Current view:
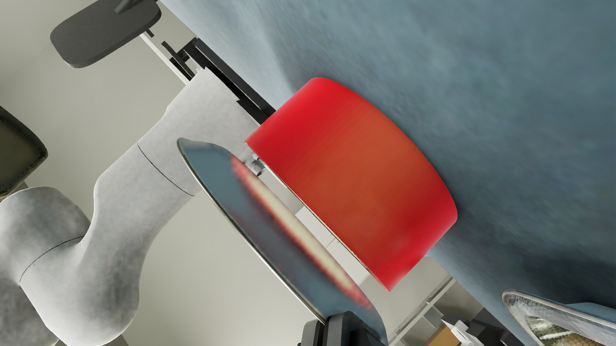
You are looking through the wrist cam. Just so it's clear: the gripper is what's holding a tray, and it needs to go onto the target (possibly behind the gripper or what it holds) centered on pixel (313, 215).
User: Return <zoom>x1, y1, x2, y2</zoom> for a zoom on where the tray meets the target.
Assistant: <zoom>150, 6, 490, 346</zoom>
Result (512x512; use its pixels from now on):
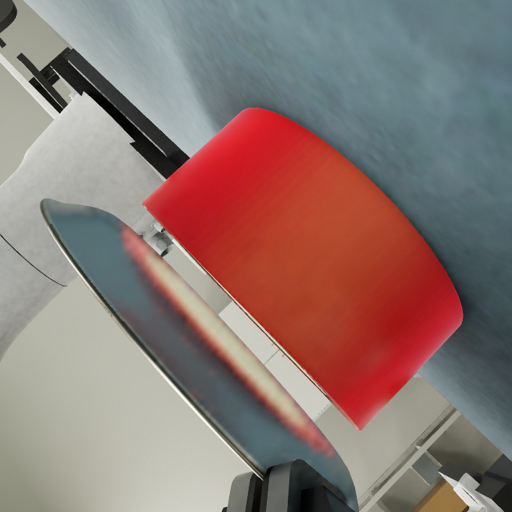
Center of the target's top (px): [246, 315]
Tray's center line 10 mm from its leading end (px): [206, 357]
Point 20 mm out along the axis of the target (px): [203, 356]
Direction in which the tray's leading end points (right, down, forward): [0.73, -0.68, 0.06]
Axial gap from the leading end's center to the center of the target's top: 8.6 mm
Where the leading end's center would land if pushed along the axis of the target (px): [249, 316]

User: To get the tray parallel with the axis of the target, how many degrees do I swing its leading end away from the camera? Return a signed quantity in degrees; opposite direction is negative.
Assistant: 0.9

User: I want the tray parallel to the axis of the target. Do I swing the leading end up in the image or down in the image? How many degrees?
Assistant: 1.0° up
